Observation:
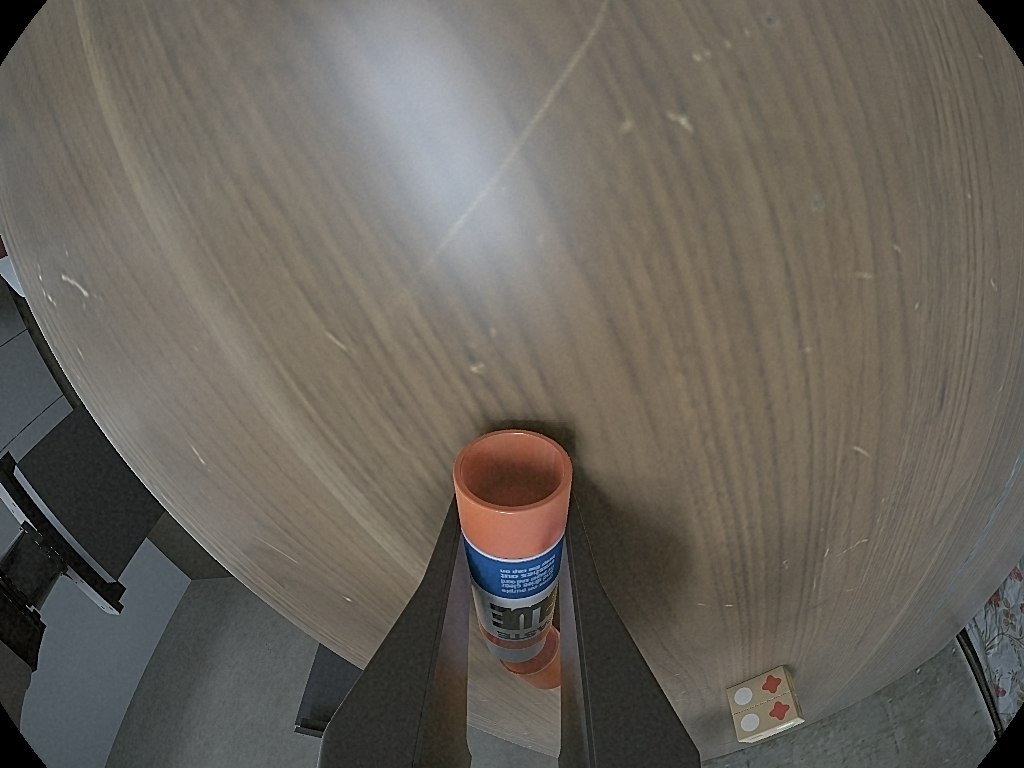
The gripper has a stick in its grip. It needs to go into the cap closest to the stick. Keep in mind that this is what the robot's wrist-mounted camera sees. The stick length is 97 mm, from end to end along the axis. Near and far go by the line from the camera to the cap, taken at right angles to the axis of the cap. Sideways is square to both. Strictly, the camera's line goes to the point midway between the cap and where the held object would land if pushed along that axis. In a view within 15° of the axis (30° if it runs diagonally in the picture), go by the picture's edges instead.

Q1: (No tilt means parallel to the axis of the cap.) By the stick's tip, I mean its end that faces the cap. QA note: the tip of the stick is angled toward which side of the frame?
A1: Left
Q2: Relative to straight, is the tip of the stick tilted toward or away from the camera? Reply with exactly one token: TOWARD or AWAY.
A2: AWAY
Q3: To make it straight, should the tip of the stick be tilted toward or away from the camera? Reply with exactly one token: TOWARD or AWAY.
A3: TOWARD
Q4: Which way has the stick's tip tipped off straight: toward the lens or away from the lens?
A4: Away from the lens, by 19°.
